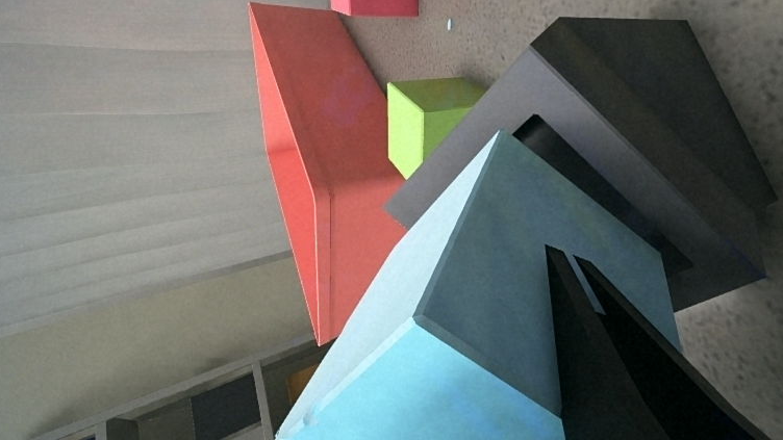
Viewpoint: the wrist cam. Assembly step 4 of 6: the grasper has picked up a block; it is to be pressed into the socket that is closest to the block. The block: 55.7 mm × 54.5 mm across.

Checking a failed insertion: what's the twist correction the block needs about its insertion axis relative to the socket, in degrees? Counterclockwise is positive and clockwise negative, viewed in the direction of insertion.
-2°
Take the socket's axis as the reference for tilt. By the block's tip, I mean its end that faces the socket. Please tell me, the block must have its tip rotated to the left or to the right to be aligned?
To the right.
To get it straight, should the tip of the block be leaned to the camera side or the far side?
Lean it 7° to the camera side.
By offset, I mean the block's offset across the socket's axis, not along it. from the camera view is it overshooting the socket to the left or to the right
to the left
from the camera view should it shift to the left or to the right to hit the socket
to the right
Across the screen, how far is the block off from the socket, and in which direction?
5.3 mm to the left
